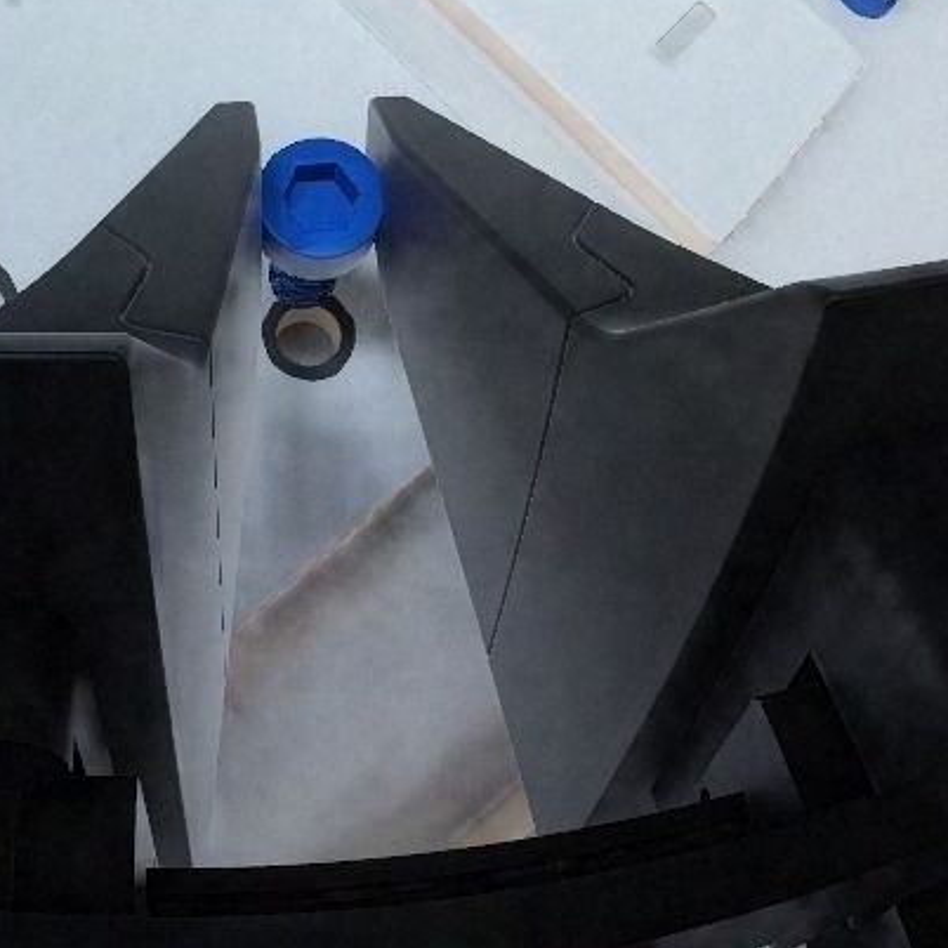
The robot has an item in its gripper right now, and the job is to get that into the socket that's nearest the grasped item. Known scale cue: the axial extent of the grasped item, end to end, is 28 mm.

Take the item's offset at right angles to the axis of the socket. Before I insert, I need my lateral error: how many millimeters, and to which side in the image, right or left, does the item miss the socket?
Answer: 3 mm, left
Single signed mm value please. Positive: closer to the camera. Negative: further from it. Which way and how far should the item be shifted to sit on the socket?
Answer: 3
